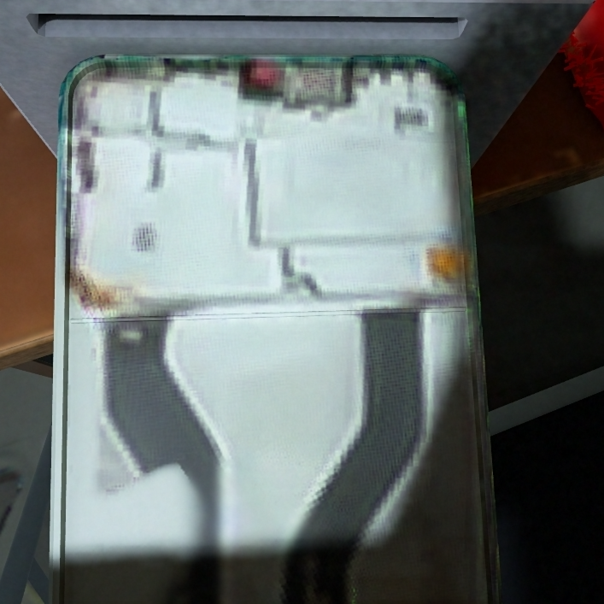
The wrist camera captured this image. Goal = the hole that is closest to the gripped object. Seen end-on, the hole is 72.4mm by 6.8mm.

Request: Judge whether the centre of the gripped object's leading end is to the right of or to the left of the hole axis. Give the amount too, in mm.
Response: Right, 2 mm
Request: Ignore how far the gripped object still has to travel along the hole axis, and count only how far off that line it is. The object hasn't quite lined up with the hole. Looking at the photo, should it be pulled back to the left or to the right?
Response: It should be pulled back to the left.
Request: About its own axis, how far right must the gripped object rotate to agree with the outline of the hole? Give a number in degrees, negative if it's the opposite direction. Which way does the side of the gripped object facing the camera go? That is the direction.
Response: -1
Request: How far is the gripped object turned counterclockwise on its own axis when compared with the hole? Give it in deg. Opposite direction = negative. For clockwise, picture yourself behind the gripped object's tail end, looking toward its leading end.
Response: -1
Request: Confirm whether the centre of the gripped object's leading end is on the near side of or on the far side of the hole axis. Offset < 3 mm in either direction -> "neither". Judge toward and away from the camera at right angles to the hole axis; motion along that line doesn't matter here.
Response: Far side
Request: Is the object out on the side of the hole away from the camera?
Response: Yes
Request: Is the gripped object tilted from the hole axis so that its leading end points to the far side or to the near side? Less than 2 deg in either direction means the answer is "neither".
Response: Near side
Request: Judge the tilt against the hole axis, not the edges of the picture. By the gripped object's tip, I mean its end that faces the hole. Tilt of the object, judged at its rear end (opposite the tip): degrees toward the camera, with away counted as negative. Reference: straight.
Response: -4°
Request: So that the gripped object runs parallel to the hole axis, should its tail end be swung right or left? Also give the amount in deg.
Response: 0 deg
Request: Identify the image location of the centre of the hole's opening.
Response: [252, 27]
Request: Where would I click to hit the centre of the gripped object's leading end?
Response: [266, 59]
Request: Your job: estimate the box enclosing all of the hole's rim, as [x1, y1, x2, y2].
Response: [24, 13, 469, 39]
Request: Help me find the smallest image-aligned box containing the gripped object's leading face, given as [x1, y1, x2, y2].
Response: [79, 51, 443, 66]
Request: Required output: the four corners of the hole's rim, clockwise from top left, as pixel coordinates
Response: [24, 13], [469, 17], [459, 39], [38, 36]
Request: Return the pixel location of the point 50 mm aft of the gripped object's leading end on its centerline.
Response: [273, 337]
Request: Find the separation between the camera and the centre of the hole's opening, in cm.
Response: 12.7 cm
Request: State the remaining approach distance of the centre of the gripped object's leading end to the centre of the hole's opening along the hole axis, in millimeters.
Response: 1 mm
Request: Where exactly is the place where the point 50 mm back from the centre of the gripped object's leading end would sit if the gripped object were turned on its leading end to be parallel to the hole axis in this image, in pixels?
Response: [271, 335]
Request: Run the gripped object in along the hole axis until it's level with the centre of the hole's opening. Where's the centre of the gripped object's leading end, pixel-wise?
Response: [265, 54]
